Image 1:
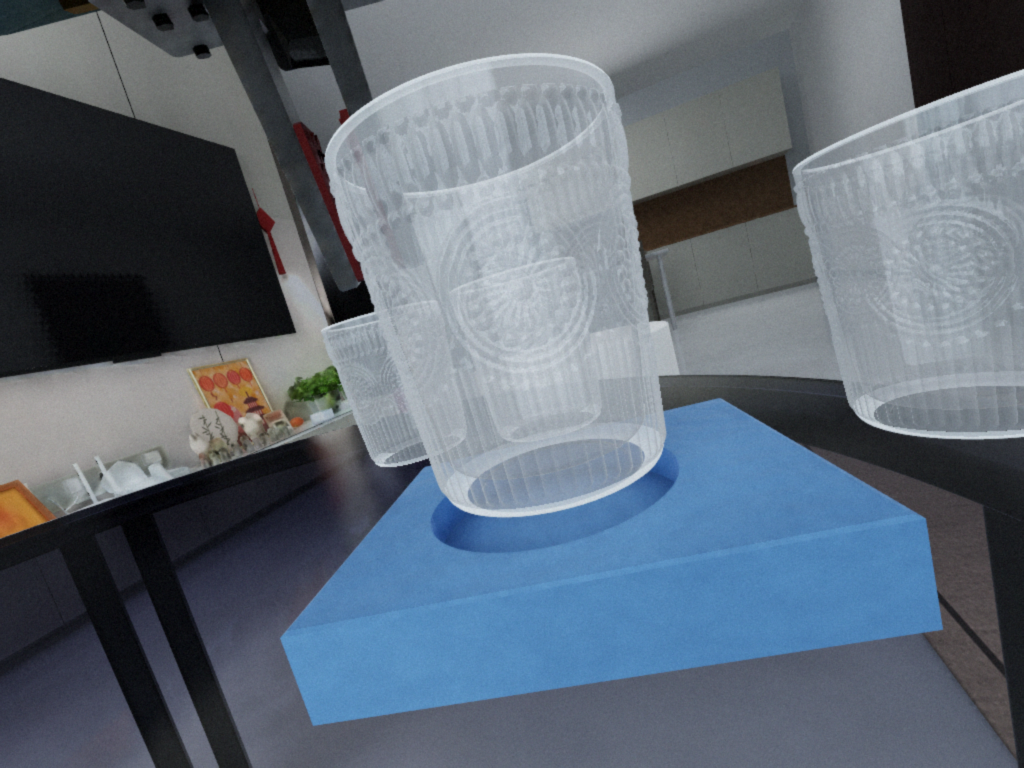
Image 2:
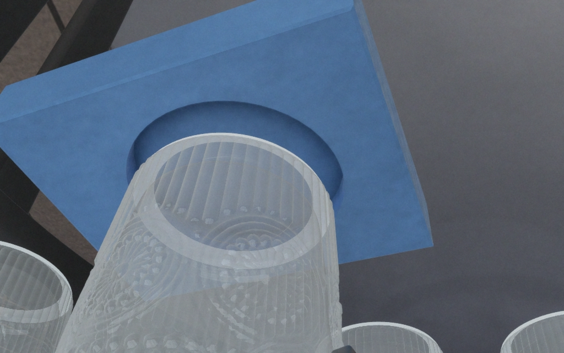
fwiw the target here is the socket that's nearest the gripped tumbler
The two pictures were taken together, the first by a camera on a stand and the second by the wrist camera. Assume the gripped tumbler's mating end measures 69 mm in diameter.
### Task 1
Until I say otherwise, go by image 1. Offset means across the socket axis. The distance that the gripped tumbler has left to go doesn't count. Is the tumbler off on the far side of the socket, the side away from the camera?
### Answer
Yes
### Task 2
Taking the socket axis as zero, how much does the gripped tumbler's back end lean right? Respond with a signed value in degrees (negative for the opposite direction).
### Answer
+1
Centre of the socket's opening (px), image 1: (550, 483)
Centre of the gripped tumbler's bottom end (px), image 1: (554, 470)
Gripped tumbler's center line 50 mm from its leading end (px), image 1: (513, 308)
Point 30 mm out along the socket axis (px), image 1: (524, 387)
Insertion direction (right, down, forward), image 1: [0.26, 0.96, 0.14]
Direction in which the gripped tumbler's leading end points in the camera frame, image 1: [0.25, 0.96, 0.13]
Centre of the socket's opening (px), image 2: (235, 188)
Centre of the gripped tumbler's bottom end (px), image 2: (233, 201)
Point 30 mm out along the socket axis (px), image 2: (223, 259)
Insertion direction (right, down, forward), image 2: [0.06, -0.70, 0.72]
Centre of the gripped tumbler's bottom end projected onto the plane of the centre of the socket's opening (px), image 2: (234, 195)
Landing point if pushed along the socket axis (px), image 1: (556, 478)
